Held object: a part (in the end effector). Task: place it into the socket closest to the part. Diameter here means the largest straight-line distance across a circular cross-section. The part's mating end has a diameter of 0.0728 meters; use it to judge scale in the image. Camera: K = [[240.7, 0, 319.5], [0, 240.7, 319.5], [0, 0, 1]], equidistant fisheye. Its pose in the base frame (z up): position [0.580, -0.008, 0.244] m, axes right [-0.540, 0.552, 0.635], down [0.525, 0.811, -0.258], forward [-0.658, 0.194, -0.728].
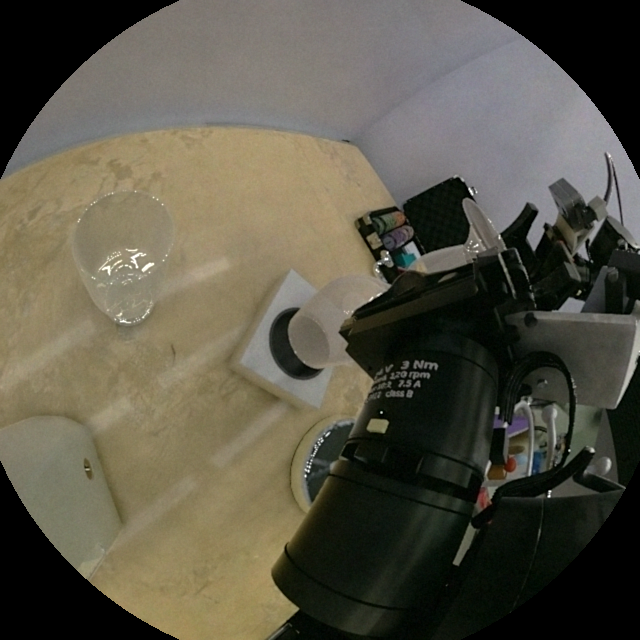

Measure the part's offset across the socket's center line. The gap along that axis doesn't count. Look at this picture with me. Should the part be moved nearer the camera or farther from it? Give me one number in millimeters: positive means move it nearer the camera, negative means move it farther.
+4.7 mm
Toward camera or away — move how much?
4.7 mm toward the camera.
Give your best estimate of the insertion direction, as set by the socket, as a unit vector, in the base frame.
[0.00, 0.00, -1.00]
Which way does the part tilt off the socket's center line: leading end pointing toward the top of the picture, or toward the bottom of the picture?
down
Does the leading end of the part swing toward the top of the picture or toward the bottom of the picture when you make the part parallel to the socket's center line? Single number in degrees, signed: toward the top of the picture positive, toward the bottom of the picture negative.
8.9
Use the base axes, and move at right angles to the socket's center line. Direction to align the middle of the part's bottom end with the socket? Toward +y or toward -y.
-y
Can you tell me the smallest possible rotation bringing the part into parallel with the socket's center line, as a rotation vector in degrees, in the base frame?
[-4, 14, 0]
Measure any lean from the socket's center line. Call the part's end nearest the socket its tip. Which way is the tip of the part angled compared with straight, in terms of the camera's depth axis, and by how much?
Toward the camera, 11.7°
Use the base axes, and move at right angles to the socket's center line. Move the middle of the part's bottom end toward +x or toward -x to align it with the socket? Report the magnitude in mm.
+x, 4.1 mm
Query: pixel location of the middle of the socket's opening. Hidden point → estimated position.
(301, 343)
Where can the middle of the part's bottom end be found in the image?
(310, 340)
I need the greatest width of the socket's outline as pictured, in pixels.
68 px
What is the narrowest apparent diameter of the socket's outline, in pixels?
54 px
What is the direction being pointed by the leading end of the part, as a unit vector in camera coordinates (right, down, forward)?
[-0.71, 0.43, 0.56]
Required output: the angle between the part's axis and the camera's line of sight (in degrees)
51.8°
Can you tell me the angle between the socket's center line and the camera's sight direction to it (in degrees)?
37.4°
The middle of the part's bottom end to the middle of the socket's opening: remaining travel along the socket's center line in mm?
9.8 mm
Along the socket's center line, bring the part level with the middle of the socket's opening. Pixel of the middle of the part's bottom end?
(305, 342)
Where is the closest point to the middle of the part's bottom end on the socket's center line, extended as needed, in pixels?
(307, 341)
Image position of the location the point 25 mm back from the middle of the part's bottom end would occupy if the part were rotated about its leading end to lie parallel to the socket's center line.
(326, 335)
